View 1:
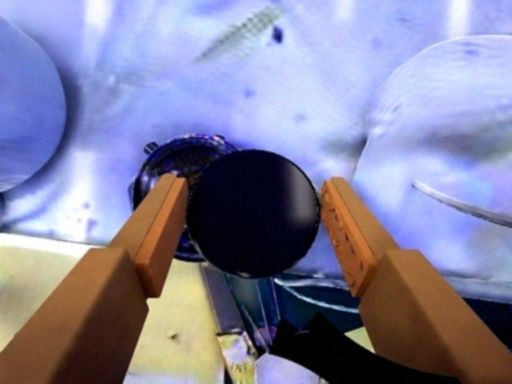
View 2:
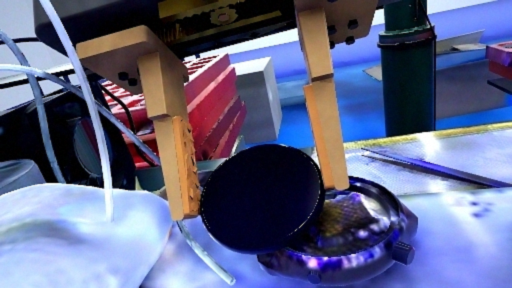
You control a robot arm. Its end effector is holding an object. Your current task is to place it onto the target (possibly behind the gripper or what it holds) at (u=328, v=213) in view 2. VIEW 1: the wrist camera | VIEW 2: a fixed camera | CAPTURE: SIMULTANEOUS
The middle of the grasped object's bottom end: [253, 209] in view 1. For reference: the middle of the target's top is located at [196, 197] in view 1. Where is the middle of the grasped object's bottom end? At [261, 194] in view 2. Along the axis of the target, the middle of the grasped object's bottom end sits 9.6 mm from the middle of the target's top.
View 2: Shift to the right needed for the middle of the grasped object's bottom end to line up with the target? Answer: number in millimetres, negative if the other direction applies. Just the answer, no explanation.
21.4

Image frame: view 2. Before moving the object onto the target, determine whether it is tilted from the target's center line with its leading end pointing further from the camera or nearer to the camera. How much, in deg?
21 degrees further

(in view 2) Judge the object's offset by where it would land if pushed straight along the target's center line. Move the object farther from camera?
No

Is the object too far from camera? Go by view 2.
Yes
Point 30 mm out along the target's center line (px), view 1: [167, 197]
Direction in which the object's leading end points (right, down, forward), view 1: [-0.05, 0.38, 0.92]
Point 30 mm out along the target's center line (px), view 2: [316, 134]
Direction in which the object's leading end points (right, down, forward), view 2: [0.26, 0.69, 0.68]
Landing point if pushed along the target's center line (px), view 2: [266, 216]
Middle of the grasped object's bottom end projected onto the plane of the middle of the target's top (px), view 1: [253, 207]

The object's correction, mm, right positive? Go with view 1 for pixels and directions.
-21.6 mm

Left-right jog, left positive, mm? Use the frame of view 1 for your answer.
21.6 mm
